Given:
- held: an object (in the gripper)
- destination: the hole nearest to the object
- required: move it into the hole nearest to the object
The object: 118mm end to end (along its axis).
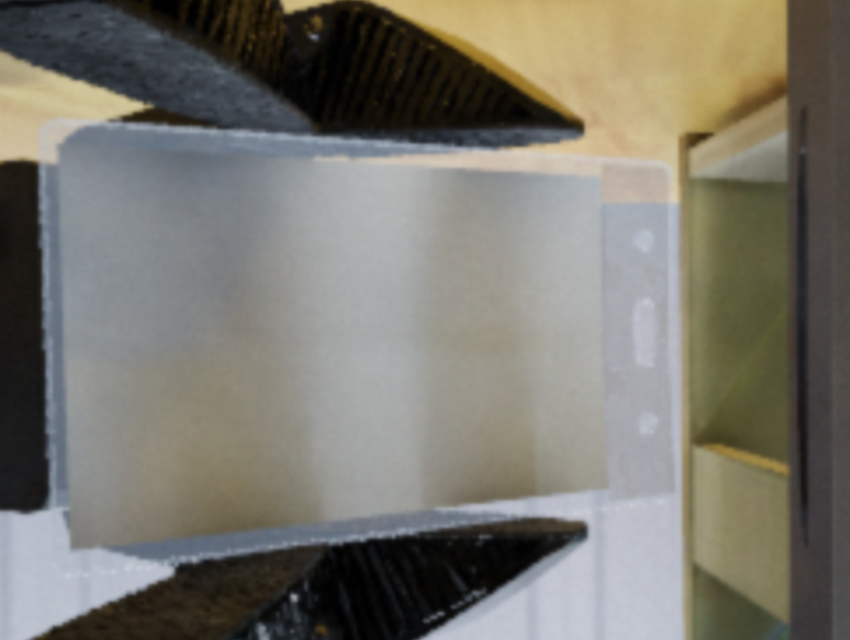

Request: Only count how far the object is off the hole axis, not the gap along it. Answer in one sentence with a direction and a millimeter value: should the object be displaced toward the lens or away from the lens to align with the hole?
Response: It should be displaced 21.5 mm toward the lens.
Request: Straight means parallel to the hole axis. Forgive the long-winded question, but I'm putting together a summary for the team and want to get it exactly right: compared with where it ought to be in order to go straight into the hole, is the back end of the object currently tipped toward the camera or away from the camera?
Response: Toward
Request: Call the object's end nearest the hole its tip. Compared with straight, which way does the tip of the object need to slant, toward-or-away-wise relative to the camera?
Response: Toward the camera
